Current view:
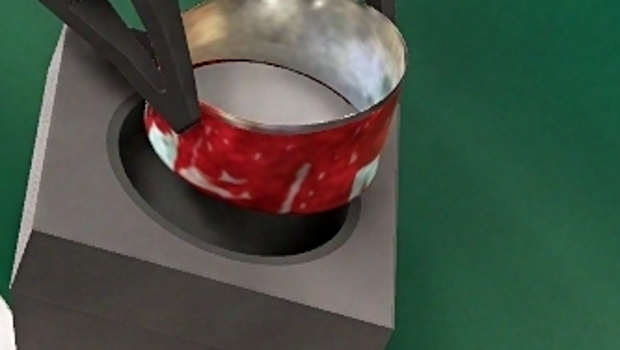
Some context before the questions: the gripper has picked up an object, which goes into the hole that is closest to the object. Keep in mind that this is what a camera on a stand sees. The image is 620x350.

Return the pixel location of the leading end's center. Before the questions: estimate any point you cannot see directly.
(261, 136)

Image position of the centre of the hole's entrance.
(234, 169)

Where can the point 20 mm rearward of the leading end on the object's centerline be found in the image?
(273, 93)

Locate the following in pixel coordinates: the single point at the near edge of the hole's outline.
(203, 243)

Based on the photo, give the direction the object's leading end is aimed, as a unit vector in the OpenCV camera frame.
[-0.17, 0.72, 0.68]

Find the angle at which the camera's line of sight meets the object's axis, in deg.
52°

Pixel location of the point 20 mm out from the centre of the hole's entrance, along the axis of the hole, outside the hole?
(252, 128)

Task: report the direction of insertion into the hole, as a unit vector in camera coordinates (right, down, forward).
[-0.27, 0.68, 0.68]

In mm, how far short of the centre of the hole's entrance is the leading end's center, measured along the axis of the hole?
6.6 mm

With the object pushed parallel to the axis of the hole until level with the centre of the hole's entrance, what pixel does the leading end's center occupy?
(255, 150)

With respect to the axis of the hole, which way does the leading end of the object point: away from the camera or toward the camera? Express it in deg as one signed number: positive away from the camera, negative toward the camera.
0

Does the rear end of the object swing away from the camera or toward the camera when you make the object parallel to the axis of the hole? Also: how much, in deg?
0°

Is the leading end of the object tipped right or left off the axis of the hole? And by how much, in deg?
Right, 6°

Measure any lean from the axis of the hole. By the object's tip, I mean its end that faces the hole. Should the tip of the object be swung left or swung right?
It should be swung left.

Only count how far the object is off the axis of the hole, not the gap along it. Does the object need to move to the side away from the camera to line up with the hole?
No

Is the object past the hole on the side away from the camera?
Yes
